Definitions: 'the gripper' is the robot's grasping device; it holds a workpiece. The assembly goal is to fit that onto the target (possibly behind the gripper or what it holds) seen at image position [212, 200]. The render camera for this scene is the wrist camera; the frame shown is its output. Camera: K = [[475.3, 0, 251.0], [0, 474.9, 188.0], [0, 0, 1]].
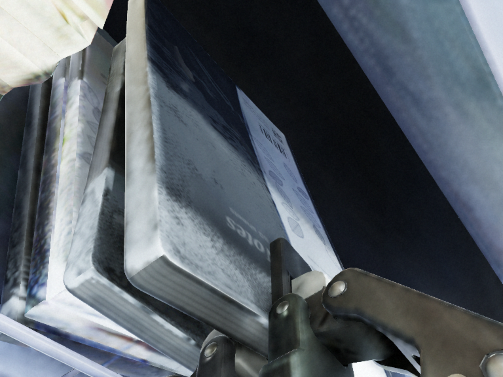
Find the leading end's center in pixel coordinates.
(235, 183)
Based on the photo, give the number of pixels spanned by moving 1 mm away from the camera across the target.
0.6
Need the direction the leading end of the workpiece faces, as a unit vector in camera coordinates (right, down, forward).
[-0.78, 0.56, 0.27]
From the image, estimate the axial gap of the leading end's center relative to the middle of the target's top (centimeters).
2.4 cm
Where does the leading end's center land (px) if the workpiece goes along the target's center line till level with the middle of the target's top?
(198, 209)
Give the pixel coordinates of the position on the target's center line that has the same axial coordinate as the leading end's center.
(246, 176)
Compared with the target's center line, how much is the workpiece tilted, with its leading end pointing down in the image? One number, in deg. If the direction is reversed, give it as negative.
1
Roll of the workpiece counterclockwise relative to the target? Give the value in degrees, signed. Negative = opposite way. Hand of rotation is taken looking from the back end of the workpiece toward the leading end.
4
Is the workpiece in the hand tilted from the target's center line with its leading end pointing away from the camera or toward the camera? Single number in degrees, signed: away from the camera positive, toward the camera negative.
0
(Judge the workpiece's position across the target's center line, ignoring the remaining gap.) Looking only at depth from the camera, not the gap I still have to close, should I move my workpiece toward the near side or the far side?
Toward the far side.
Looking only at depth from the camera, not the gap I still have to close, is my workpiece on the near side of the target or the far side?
It's on the near side.
